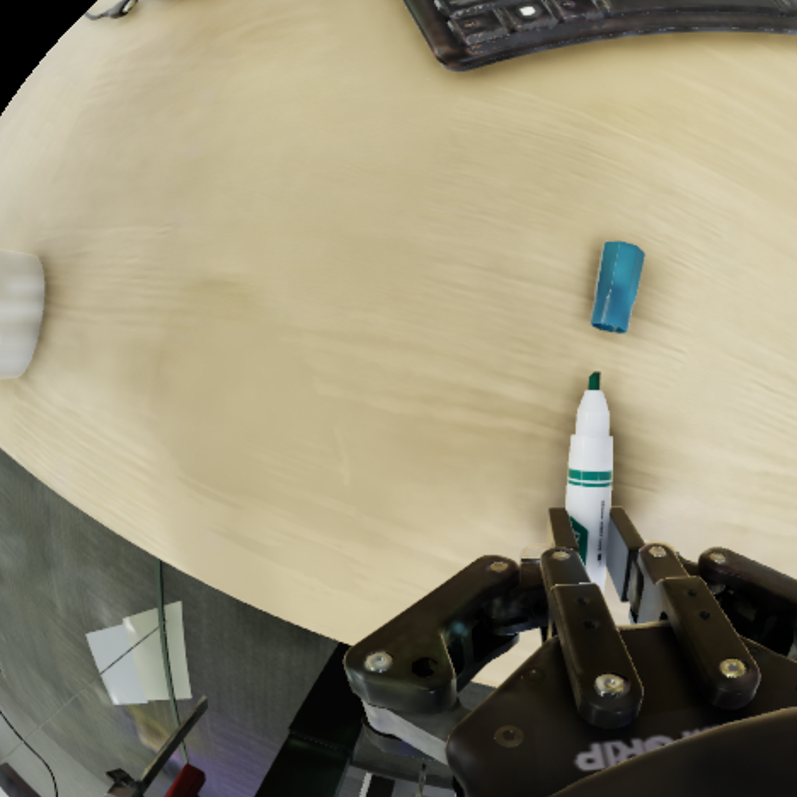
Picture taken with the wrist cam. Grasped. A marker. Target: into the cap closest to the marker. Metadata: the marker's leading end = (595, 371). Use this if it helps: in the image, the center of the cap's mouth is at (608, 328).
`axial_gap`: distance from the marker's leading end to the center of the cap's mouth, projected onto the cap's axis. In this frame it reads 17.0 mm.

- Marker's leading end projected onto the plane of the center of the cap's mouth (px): (604, 328)
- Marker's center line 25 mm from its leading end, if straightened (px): (582, 435)

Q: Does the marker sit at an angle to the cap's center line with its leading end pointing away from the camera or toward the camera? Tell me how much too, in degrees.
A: 0°

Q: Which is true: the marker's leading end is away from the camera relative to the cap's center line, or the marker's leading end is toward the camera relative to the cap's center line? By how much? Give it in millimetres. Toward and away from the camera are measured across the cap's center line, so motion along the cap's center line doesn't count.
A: Can't tell exactly from this view: somewhere between 1.0 mm toward and 14.0 mm away. I'd look again from closer, or from another side.

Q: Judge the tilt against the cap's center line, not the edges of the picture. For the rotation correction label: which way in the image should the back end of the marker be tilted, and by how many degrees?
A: Left, 10°

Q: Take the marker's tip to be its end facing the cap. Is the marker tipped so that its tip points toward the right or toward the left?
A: Its tip points toward the left.
